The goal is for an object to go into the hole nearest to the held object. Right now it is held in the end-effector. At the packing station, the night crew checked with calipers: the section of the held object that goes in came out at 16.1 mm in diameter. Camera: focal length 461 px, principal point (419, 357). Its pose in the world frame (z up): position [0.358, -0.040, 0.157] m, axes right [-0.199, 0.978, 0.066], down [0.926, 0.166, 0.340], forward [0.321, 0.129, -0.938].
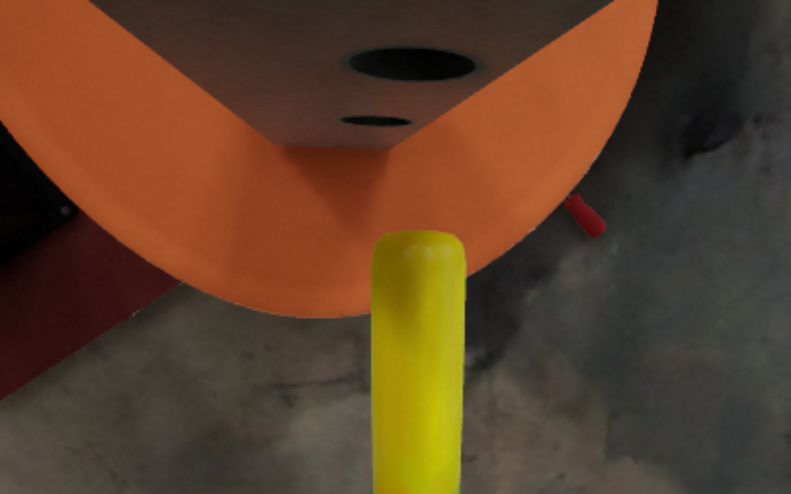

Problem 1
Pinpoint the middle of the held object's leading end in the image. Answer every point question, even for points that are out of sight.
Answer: (418, 229)
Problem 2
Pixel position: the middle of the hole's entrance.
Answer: (412, 66)
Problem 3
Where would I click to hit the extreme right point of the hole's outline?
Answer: (475, 68)
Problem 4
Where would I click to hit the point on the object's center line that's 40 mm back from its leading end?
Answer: (416, 450)
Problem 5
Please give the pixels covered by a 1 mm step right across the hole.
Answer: 6.6
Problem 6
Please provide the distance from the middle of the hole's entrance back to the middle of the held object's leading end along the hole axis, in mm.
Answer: 23.5 mm
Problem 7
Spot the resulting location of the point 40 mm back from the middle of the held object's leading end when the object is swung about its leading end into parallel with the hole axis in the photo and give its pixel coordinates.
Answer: (413, 447)
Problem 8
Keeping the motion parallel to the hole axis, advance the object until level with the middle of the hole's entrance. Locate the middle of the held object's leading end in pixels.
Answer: (422, 60)
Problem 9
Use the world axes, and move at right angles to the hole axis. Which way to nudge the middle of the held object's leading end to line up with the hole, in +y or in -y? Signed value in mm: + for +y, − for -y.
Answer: -1.2
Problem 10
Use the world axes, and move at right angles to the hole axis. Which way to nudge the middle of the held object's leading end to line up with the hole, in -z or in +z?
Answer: -z
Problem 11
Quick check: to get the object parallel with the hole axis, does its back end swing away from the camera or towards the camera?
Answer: away
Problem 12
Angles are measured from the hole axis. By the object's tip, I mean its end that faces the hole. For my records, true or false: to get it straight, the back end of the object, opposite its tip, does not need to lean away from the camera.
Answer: False
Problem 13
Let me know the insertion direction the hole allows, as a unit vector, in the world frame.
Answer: [-0.98, -0.18, 0.00]
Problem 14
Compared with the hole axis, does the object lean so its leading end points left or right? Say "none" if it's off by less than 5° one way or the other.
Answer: none
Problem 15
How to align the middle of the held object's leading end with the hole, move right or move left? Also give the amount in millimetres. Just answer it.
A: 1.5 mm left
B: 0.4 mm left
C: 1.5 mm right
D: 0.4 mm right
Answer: A
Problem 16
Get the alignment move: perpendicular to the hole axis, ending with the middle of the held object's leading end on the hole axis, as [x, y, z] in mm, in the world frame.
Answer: [0.2, -1.2, -3.7]
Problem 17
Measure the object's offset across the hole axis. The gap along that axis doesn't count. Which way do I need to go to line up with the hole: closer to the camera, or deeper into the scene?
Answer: Deeper into the scene.
